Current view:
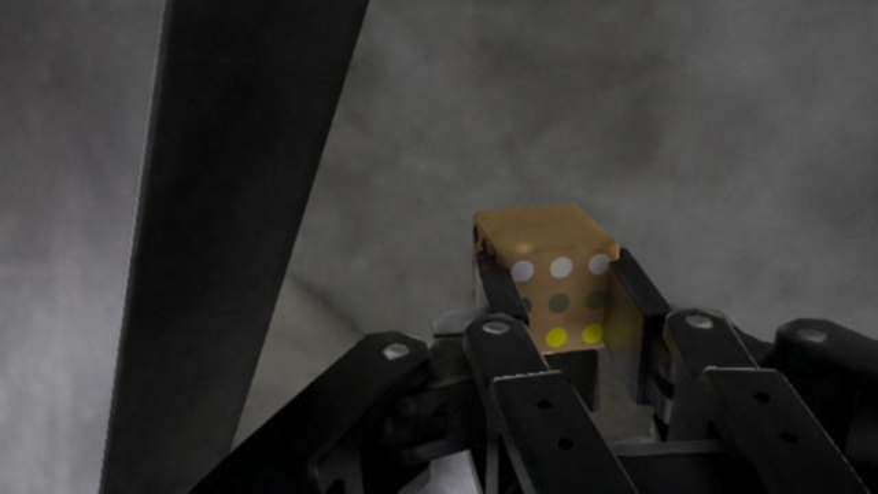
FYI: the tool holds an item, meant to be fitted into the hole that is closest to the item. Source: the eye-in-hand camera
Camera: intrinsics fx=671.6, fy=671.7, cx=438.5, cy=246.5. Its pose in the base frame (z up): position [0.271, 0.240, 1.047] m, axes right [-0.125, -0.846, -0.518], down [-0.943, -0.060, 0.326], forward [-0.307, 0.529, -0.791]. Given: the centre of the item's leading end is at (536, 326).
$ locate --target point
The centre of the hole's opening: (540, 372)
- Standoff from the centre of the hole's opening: 15.6 mm
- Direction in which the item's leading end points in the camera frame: [0.01, 0.92, 0.40]
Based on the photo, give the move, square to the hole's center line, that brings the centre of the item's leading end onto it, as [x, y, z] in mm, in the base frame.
[-0.1, -0.9, -2.8]
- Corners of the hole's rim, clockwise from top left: (491, 339), (597, 349), (600, 413), (476, 399)
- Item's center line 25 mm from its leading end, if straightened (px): (541, 239)
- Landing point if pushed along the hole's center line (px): (533, 376)
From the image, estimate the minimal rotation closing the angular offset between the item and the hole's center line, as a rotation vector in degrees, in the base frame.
[0, 1, 0]
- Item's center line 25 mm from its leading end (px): (541, 239)
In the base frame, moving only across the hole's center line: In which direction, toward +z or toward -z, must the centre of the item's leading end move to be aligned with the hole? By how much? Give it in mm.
-z, 2.8 mm
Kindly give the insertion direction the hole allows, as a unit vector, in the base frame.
[-0.99, 0.14, 0.00]
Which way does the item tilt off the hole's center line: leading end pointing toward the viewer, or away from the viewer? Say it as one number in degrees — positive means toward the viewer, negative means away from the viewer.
-1
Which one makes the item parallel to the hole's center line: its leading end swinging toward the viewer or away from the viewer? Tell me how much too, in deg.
Toward, 1 degree
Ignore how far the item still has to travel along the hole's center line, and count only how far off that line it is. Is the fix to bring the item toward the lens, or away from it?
Away from the lens, 2.3 mm.
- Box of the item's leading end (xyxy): [470, 296, 610, 362]
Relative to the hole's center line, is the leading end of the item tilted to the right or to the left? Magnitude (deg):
0 degrees
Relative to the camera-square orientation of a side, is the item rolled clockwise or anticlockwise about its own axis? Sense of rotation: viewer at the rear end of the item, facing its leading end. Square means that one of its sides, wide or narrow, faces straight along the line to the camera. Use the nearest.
Anticlockwise
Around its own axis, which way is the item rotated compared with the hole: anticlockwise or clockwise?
Anticlockwise
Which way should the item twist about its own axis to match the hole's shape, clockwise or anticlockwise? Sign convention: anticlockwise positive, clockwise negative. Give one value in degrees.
-22
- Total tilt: 1 degree
